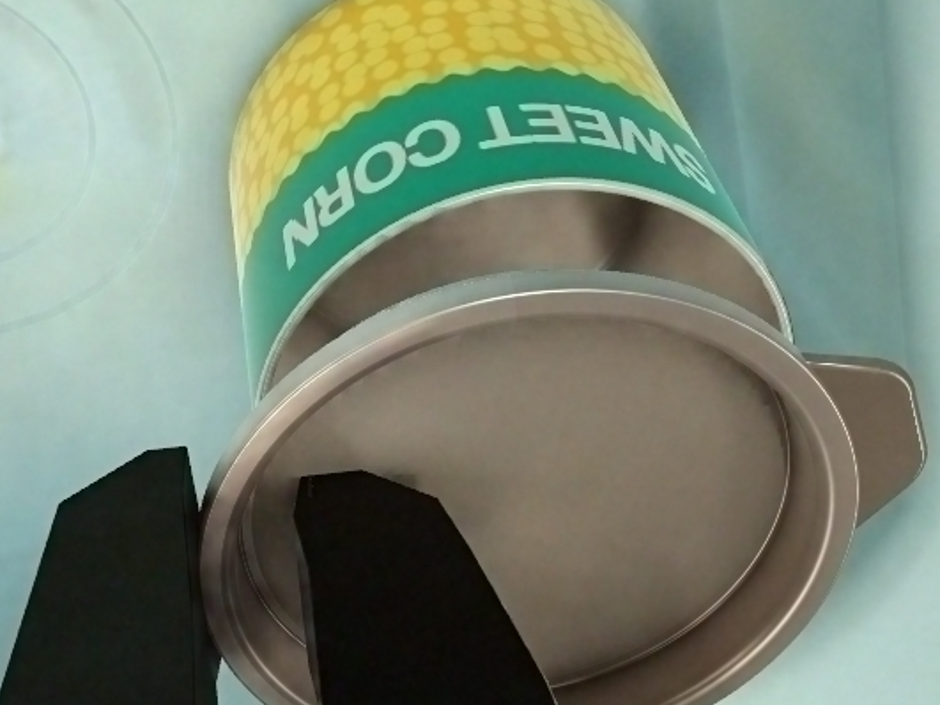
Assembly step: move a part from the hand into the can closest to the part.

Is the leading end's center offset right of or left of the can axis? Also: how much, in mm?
Left, 3.8 mm
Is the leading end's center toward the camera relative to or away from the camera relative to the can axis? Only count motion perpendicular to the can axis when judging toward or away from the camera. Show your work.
Leading end at x=510, y=498, can at x=524, y=415
Gap along the axis ≈ 20.2 mm
Pushed straight in, it lands at x=475, y=372
Its miss has a component of 54.5 px toward the camera
Scale that way ≈ 6.97 px/mm
Offset = 54.5 / 6.97 = 7.8 mm
=> Toward
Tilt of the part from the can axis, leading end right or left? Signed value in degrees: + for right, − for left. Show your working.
Leading end at x=510, y=498
10 mm back along its center line: x=530, y=570
If it were straight, that would be at x=531, y=571
The difference has a component of 0.7 px left
At about 10.83 px/mm, that's 0.7 / 10.83 = 0.1 mm
Its back end leans asin(0.1 / 10) = 1° that way, so its leading end points right
=> 1
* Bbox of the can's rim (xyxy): [267, 191, 783, 596]
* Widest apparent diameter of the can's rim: 528 px
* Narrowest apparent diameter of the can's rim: 394 px
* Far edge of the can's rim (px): x=573, y=586
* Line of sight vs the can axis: 41°
